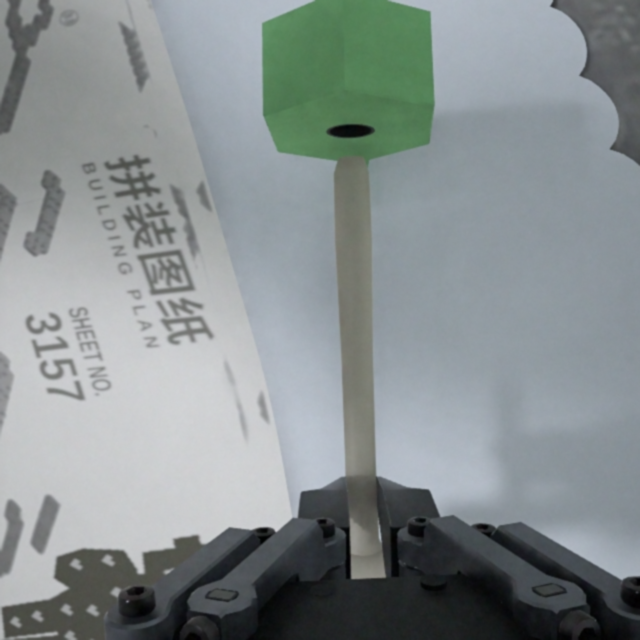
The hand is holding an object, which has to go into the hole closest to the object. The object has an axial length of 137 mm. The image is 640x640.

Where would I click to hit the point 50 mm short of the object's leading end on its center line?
(355, 307)
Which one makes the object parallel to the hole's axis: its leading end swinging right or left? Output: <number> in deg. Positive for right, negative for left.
0
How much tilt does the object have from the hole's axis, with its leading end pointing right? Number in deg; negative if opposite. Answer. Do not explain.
0
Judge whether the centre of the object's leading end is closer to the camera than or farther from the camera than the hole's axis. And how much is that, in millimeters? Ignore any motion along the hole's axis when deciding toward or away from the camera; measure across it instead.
Farther, 5.7 mm
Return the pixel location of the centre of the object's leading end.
(350, 156)
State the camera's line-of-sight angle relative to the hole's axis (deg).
67°
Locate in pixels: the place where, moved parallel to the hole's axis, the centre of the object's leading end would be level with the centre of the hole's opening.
(350, 138)
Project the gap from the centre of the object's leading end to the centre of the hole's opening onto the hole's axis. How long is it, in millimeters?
6.1 mm
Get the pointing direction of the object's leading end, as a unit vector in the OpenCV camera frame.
[-0.02, -0.99, 0.16]
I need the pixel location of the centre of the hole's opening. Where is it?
(350, 131)
